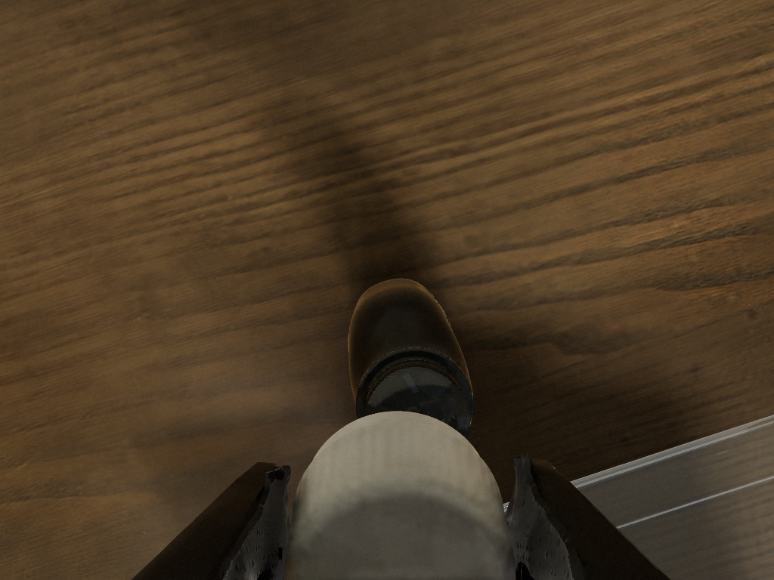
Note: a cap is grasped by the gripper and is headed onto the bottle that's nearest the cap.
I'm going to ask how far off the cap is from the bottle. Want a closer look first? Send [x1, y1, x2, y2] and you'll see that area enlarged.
[250, 240, 590, 580]
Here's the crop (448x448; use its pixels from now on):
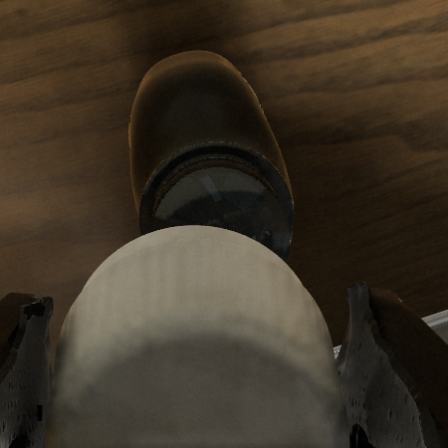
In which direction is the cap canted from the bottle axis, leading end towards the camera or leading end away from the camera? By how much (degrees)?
towards, 8°
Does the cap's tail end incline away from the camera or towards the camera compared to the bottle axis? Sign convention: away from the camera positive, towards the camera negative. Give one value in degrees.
8
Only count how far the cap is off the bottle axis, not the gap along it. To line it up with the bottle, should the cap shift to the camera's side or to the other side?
the other side
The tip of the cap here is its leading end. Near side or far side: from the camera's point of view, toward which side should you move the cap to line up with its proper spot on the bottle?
Far side
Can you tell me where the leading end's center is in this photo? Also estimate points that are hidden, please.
(193, 338)
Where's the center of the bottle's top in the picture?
(219, 240)
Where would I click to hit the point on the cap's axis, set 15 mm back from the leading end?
(196, 416)
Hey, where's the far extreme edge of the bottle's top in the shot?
(226, 309)
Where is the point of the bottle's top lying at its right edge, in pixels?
(290, 234)
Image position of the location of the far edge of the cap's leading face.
(204, 445)
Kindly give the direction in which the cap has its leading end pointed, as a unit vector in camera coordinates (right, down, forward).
[0.00, -0.22, 0.98]
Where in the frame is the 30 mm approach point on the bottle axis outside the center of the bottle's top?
(229, 302)
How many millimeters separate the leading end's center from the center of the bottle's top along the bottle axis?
46.3 mm
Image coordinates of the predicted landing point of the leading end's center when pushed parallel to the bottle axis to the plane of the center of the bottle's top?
(189, 231)
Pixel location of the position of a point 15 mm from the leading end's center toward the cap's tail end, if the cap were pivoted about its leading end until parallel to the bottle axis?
(195, 397)
